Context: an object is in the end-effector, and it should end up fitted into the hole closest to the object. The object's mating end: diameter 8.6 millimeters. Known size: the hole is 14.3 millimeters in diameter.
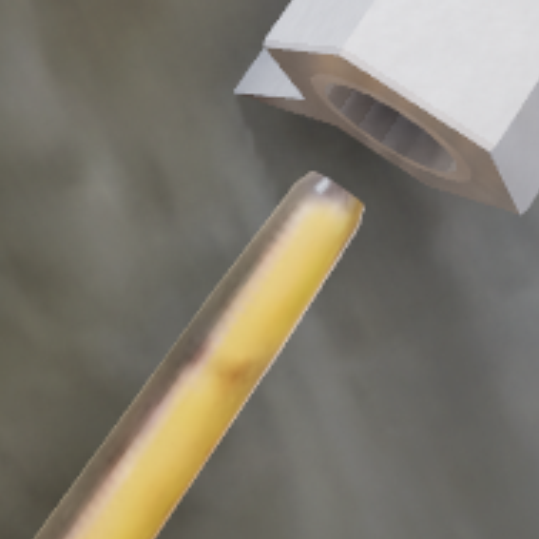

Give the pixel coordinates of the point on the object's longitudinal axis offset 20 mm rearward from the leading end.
(222, 354)
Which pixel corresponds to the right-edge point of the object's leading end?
(368, 210)
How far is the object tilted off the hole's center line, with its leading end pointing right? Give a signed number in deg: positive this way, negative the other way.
+1
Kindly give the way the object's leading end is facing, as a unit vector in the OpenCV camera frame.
[0.58, -0.81, 0.10]
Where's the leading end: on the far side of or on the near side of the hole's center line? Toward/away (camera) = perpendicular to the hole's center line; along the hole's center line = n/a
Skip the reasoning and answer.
far side
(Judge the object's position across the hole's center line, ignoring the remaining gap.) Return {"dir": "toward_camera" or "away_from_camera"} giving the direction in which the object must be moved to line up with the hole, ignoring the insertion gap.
{"dir": "toward_camera"}
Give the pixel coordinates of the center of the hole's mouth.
(388, 128)
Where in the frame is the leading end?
(337, 189)
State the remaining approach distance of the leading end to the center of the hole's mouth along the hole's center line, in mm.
6.5 mm
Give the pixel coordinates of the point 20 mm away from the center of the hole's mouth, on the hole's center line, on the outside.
(270, 305)
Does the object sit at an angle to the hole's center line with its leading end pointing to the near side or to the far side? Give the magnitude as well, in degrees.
2° to the near side
